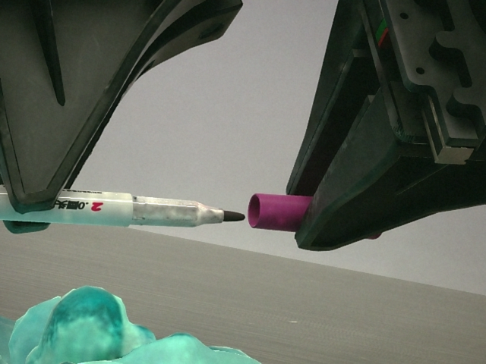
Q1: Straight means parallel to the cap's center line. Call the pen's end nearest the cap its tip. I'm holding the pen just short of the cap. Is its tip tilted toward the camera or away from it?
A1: Toward the camera.

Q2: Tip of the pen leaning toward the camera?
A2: Yes

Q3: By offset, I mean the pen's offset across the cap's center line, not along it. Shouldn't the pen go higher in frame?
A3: Yes

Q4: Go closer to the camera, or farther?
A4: Farther.
